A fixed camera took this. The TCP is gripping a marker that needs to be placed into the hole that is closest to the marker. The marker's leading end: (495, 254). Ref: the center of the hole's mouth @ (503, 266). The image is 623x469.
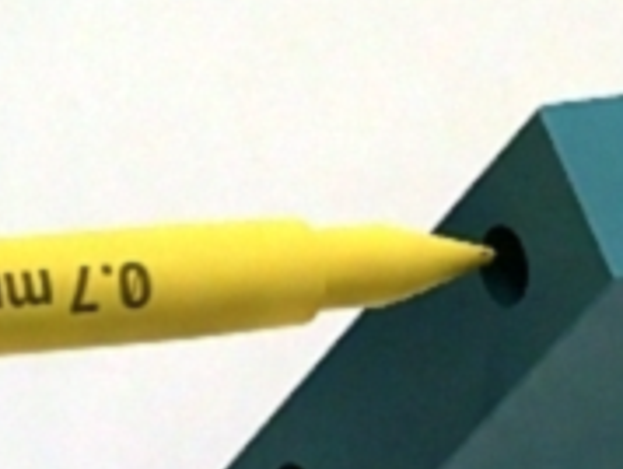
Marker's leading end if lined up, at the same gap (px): (490, 268)
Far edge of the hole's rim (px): (480, 269)
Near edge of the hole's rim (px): (527, 262)

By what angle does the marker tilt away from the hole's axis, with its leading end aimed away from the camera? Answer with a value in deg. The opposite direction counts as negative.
-1

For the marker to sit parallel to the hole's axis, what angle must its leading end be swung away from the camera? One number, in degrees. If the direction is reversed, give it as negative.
1
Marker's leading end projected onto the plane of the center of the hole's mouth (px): (508, 252)
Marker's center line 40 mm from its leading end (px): (127, 286)
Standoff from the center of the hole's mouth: 1.5 mm
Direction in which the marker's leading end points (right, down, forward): [0.83, -0.09, 0.55]

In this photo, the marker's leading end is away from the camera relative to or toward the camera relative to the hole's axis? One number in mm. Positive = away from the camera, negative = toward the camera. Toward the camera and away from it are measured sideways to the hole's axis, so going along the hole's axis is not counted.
-1.1

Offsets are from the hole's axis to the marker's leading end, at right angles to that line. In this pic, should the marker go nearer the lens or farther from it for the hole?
Farther
